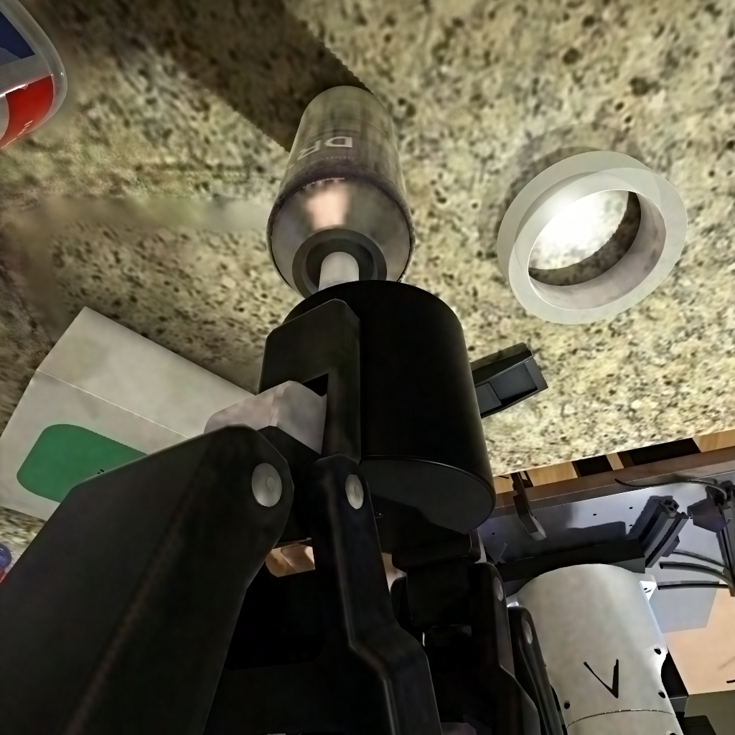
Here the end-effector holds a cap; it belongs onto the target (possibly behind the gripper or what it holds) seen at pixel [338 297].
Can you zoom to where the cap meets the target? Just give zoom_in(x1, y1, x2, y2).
zoom_in(240, 210, 530, 500)
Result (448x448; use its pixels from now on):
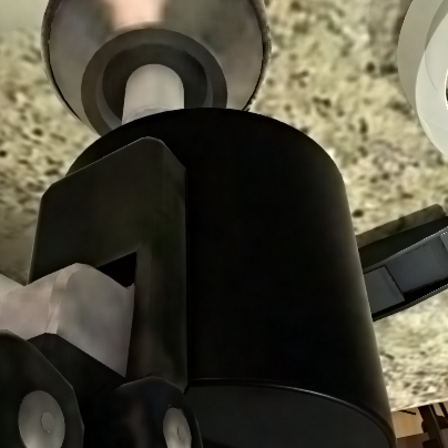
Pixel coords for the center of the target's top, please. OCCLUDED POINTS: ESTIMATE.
(152, 134)
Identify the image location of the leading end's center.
(202, 216)
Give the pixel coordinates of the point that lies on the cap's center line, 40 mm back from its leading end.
(210, 424)
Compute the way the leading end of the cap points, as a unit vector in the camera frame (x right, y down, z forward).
[-0.03, -0.78, 0.63]
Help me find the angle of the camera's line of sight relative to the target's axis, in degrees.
32.7°
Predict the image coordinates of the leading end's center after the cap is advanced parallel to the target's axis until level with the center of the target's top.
(200, 163)
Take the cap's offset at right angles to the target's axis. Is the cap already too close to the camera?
No
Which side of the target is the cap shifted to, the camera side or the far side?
The far side, 7 mm.
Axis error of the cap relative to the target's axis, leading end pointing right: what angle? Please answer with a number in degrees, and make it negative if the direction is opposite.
-0.7
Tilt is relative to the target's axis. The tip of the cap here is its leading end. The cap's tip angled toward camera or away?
toward
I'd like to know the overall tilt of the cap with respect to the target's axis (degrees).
9.9°
